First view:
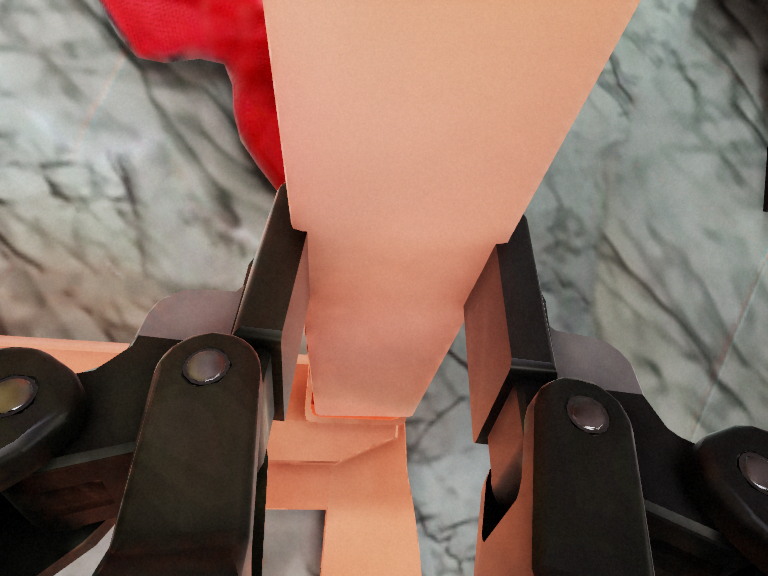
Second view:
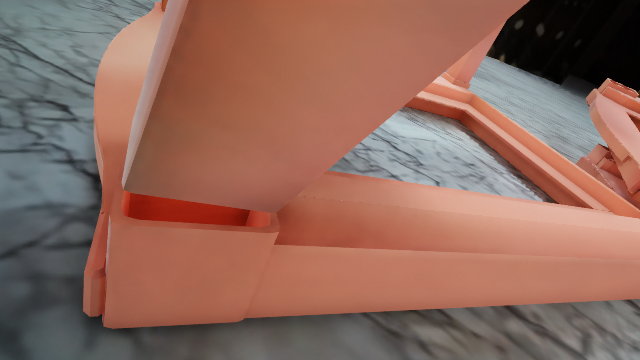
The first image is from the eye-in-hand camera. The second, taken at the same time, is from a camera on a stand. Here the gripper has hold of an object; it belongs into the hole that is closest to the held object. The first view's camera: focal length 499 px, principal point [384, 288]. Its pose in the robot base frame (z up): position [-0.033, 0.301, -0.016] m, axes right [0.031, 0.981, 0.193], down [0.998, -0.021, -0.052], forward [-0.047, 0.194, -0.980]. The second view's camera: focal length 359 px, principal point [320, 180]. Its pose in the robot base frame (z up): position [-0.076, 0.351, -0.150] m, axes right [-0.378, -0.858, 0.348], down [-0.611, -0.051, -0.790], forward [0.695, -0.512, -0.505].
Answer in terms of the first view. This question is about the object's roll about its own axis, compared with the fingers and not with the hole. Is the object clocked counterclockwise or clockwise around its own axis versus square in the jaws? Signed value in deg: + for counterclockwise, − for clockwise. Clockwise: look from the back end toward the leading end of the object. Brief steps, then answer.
Across its leading end, its midline runs from [316, 388] to [412, 390]
Square in the fingers, that would run from [316, 383] to [412, 395]
So it's rolled about 6° counterclockwise
So: 6
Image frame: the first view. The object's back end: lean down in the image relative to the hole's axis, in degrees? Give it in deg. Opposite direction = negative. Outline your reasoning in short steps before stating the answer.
Leading end at [364, 389]
50 mm back along its center line: [374, 337]
If it were straight, that would be at [393, 416]
The difference has a component of 77.2 px up in the image
At about 3.61 px/mm, that's 77.2 / 3.61 = 21.4 mm
Its back end leans asin(21.4 / 50) = 25° that way, so its leading end points down in the image
So: -25
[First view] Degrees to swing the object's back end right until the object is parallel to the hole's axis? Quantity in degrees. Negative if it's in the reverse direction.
5
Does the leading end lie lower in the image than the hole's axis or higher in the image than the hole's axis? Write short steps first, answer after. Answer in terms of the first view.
Leading end at [364, 389], hole at [358, 393]
Gap along the axis ≈ 12.6 mm
Pushed straight in, it lands at [360, 384]
Its miss has a component of 8.4 px up in the image
Scale that way ≈ 2.54 px/mm
Offset = 8.4 / 2.54 = 3.3 mm
So: Higher
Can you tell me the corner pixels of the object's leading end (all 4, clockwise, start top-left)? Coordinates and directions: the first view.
[317, 363], [412, 365], [413, 416], [314, 415]
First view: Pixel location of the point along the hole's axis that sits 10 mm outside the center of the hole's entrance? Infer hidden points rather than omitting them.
[362, 397]
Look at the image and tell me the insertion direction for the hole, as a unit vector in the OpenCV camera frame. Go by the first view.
[-0.19, 0.05, 0.98]
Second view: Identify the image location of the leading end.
[210, 166]
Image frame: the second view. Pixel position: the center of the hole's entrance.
[201, 197]
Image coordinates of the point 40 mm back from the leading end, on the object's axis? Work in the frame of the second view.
[289, 50]
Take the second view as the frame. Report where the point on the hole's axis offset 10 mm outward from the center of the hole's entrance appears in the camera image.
[208, 167]
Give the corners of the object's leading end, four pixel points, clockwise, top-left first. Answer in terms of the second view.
[133, 114], [275, 149], [278, 214], [120, 191]
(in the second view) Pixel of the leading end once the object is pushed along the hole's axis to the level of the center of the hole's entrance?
[200, 206]
